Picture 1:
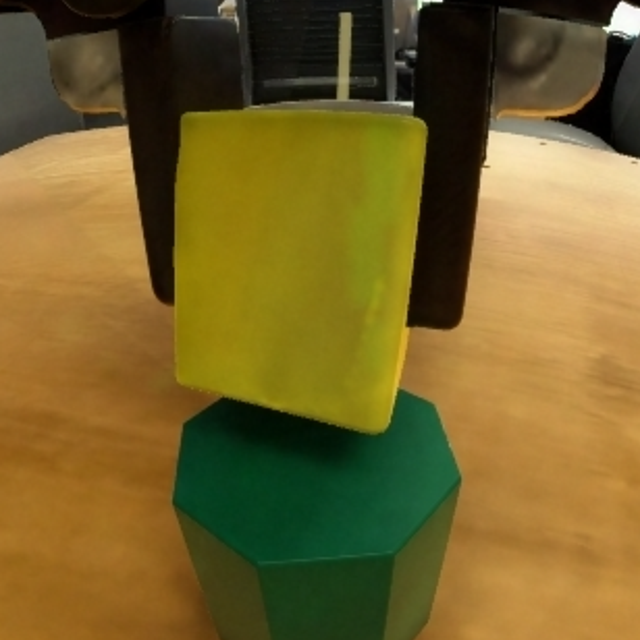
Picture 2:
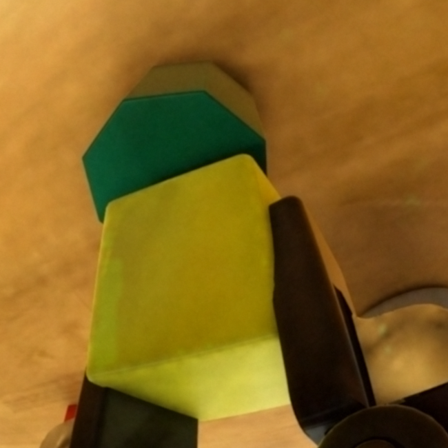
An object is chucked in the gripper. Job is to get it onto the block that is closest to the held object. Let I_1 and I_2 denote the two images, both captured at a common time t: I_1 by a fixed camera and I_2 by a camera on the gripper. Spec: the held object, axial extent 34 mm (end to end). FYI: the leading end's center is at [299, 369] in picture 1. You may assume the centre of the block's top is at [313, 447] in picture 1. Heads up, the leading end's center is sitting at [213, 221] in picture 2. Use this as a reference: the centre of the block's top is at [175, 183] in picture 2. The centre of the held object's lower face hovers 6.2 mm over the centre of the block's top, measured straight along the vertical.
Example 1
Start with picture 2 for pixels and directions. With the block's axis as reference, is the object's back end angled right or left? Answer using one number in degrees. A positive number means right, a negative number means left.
+7
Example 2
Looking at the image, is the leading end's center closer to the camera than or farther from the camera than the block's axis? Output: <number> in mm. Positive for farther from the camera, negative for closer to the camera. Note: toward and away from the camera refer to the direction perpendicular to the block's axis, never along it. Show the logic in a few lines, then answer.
Picture 2: leading end at [213, 221], block at [175, 183]
Picture 1: leading end at [299, 369], block at [313, 447]
Let g be the gap along the axis, d the offset away from picture 2's camera, and s the offset to the right in picture 2
s ≈ 8.5 mm
In picture 2 it looks 5.7 mm out along the axis: 0.46 g + 0.88 d - 0.1 s = 5.7
In picture 1 it looks 10.9 mm out along the axis: 0.74 g + 0.39 d + 0.55 s = 10.9
Solving: g = 6.2 mm, d = 4.2 mm
So: +4.2
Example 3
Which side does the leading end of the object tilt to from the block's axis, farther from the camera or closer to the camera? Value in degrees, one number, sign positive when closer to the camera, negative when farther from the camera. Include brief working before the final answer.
Leading end at [213, 221]
30 mm back along its center line: [229, 365]
If it were straight, that would be at [210, 340]
The difference has a component of 28.8 px farther from the camera
At about 4.35 px/mm, that's 28.8 / 4.35 = 6.6 mm
Its back end leans asin(6.6 / 30) = 13° that way, so its leading end points closer to the camera
So: +13
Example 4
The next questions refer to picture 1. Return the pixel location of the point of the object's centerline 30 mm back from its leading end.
[313, 151]
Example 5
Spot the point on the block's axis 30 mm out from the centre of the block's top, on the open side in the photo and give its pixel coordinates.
[302, 233]
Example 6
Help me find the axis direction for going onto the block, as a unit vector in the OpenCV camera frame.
[0.04, 0.73, 0.68]
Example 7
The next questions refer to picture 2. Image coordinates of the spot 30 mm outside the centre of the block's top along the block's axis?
[155, 280]
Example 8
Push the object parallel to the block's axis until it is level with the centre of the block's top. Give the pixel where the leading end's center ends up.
[214, 206]
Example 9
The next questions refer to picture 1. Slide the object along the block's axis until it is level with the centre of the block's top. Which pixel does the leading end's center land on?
[301, 404]
